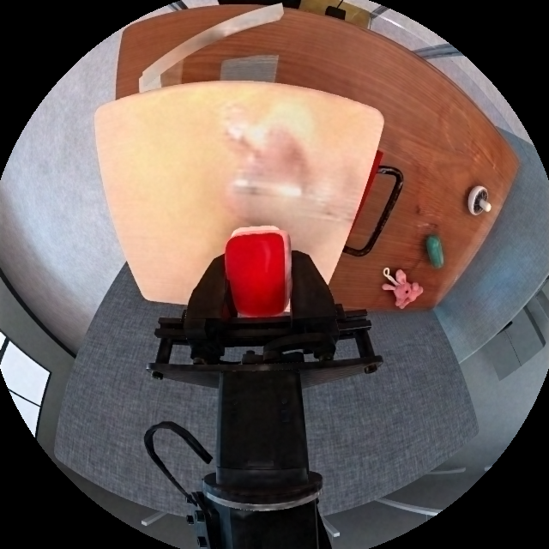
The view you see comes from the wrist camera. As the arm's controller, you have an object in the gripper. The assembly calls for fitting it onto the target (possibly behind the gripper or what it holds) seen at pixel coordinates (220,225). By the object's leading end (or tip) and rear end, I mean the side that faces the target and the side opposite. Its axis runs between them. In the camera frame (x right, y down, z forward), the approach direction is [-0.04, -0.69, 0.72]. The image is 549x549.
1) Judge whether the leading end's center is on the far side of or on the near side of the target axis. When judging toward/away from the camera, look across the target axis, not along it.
far side

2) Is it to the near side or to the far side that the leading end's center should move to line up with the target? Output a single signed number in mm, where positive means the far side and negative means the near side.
-16.2

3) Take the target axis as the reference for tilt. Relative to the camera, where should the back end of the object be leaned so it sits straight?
Away from the camera

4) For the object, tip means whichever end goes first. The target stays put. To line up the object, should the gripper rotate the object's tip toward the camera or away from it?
Rotate the tip 5° toward the camera.

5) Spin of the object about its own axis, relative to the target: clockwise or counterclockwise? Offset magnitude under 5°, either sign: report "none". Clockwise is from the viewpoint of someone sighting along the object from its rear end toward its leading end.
counterclockwise

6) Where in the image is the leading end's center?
(259, 261)

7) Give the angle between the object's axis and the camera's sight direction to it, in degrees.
34°

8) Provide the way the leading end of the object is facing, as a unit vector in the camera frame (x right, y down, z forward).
[-0.04, -0.62, 0.78]

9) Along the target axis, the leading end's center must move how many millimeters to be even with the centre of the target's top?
6.3 mm

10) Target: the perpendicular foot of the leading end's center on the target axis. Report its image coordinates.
(218, 231)

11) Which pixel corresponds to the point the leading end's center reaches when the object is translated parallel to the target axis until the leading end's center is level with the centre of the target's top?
(259, 254)
